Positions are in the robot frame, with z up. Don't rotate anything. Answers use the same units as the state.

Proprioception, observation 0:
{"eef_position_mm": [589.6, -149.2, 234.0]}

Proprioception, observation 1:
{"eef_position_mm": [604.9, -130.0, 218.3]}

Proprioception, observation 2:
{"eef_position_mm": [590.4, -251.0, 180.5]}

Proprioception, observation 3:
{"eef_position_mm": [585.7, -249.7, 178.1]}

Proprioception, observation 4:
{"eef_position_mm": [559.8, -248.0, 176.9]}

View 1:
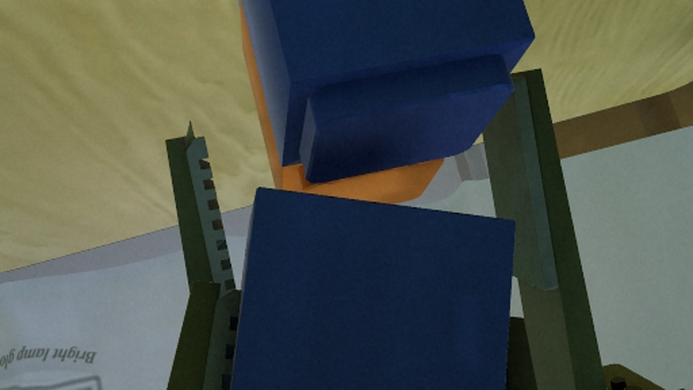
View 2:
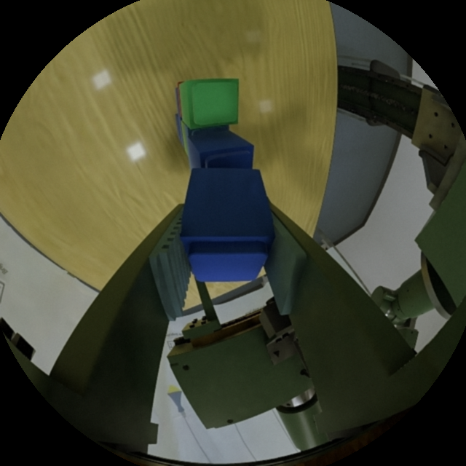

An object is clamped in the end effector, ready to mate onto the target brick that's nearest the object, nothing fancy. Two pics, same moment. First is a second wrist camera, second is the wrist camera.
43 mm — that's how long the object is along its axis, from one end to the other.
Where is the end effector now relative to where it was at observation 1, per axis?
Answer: [-45.1, -118.0, -41.4]

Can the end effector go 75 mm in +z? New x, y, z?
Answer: [559.8, -248.0, 251.9]

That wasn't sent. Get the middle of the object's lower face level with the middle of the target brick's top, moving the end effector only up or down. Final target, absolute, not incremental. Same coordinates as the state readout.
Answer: [559.8, -248.0, 167.4]
